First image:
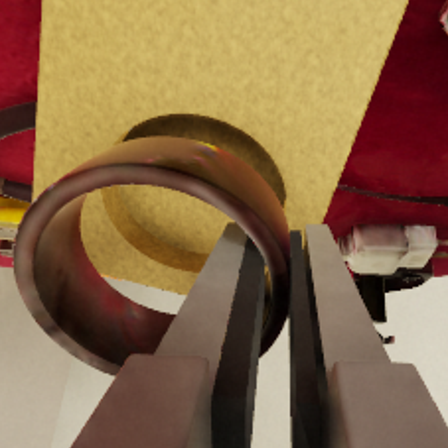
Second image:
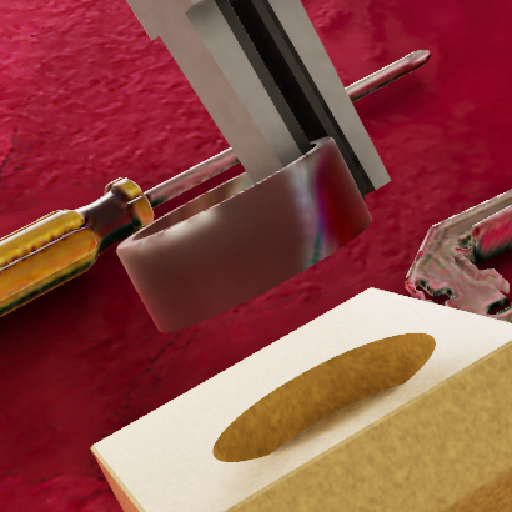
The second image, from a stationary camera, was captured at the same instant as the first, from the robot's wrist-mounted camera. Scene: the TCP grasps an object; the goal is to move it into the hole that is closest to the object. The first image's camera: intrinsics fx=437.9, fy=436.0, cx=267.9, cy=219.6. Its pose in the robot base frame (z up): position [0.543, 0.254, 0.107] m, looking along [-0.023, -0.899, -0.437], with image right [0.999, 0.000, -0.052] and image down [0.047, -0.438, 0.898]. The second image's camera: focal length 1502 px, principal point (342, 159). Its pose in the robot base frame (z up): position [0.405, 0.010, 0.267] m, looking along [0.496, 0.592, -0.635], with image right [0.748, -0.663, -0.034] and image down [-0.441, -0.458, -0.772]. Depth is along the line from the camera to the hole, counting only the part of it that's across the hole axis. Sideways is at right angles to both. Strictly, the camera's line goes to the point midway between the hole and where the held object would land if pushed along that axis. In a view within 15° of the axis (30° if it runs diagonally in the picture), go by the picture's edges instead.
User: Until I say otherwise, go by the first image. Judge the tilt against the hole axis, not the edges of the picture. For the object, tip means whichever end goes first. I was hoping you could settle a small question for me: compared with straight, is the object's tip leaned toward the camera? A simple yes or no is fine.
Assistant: No

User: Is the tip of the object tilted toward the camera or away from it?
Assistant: away

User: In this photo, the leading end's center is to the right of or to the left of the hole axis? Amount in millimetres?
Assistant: 0 mm

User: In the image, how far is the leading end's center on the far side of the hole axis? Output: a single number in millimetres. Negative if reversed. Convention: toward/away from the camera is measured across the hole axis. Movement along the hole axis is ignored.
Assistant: -3

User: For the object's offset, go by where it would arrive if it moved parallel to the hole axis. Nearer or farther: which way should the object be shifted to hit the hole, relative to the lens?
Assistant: Farther
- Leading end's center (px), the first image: (176, 240)
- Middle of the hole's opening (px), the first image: (193, 199)
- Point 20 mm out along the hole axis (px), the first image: (174, 237)
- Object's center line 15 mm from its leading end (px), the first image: (155, 280)
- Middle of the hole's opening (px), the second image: (323, 394)
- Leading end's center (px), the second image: (265, 273)
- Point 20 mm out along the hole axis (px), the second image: (276, 300)
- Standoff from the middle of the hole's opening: 25 mm
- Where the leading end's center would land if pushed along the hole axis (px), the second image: (324, 390)
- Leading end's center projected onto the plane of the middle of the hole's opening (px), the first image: (199, 191)

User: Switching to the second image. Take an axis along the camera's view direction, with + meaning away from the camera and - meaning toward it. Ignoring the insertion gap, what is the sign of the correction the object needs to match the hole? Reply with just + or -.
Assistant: -
